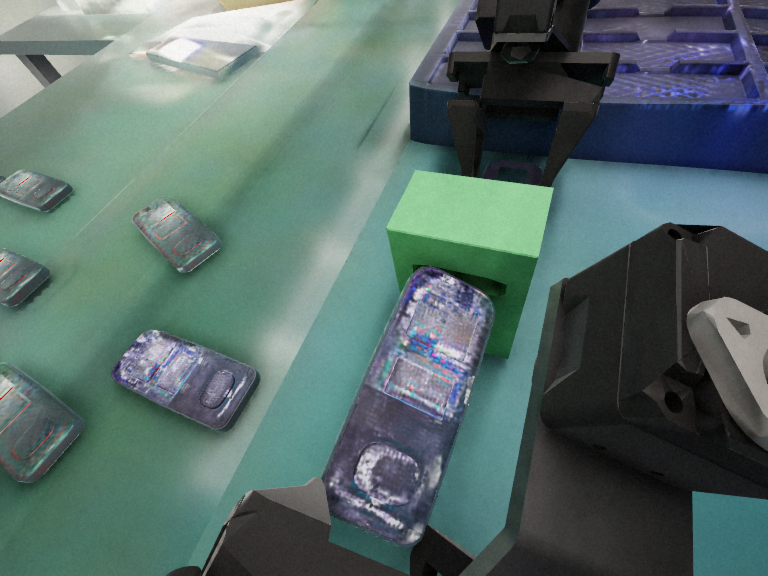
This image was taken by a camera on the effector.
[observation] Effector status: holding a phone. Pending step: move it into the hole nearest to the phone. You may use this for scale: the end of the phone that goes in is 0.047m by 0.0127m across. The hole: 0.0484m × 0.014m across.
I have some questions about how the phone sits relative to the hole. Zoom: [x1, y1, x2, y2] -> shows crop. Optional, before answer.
[200, 126, 650, 576]
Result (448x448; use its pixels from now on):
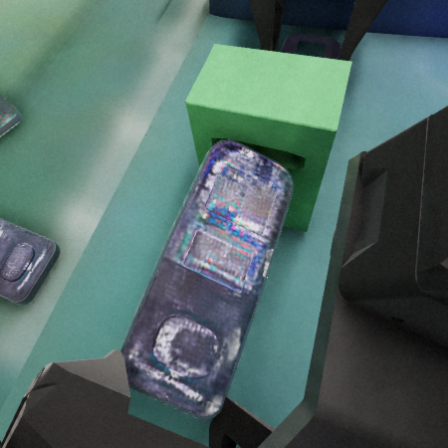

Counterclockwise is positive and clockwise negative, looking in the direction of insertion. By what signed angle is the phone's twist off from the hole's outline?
-26°

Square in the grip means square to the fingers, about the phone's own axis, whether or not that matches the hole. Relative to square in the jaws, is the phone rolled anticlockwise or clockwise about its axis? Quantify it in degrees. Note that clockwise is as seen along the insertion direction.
0°

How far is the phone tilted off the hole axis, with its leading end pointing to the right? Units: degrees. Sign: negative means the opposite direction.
2

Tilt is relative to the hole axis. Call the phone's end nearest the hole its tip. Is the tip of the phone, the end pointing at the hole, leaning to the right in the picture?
Yes

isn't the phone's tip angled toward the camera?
yes

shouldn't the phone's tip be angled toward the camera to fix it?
no

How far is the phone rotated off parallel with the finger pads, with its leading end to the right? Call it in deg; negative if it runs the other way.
1

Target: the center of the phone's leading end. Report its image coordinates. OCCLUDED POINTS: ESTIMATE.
(255, 155)

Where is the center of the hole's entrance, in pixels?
(256, 153)

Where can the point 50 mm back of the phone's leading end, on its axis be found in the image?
(220, 245)

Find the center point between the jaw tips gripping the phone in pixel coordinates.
(165, 388)

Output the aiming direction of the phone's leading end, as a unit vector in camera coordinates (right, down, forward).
[0.39, -0.84, 0.37]

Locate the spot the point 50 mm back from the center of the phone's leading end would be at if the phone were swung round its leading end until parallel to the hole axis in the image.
(225, 243)

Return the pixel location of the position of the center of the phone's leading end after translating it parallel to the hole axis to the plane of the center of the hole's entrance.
(256, 152)

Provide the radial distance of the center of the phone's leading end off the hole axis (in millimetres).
0 mm
